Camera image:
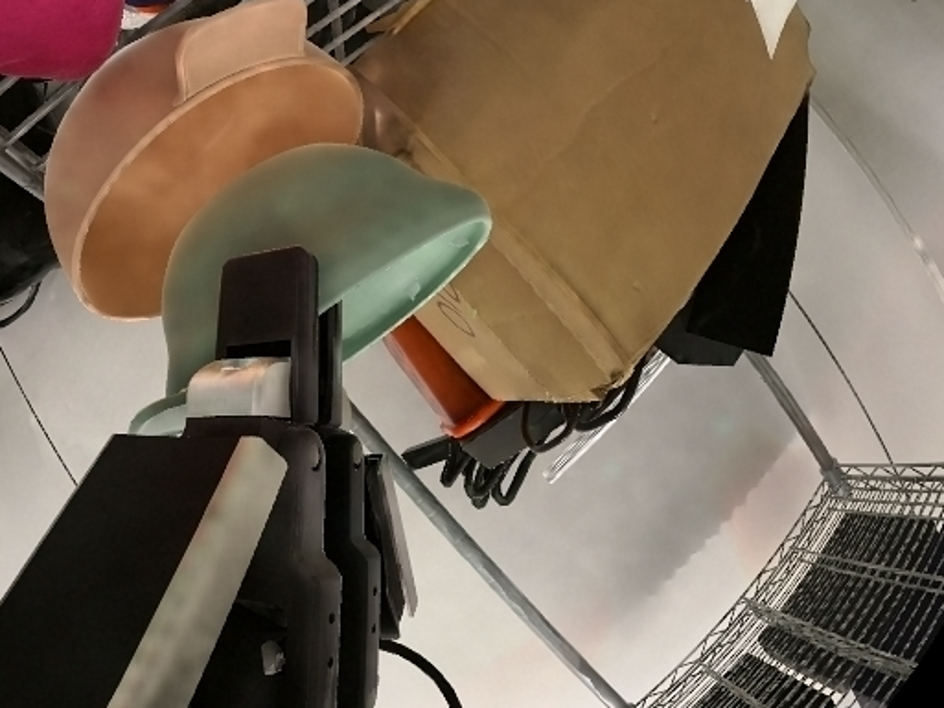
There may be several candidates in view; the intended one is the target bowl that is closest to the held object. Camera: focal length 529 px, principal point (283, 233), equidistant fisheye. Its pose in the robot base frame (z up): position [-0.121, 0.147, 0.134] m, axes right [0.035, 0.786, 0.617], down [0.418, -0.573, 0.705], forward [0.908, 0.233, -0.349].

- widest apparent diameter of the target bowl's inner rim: 337 px
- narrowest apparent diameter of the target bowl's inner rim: 159 px
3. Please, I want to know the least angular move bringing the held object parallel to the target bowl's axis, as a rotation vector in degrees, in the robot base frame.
[-6, 0, 0]
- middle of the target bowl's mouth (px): (233, 206)
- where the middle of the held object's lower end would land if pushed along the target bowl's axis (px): (254, 207)
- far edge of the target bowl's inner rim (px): (272, 249)
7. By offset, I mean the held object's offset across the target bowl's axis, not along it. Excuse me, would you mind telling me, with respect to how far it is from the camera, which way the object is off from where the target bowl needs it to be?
Too far from the camera
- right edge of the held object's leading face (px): (354, 156)
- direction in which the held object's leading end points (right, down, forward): [-0.54, -0.76, 0.36]
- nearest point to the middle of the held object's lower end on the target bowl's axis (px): (245, 220)
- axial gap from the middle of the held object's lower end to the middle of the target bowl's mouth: 6.7 mm
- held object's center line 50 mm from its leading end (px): (346, 335)
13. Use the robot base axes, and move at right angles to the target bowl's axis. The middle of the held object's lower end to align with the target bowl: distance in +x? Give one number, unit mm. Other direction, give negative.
-9.9
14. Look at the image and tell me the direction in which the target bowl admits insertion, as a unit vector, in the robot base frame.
[0.00, 0.00, -1.00]
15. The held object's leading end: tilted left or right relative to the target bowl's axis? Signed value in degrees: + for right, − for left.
6
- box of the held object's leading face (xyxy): [166, 140, 354, 287]
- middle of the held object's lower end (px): (265, 220)
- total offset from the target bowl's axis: 12.6 mm
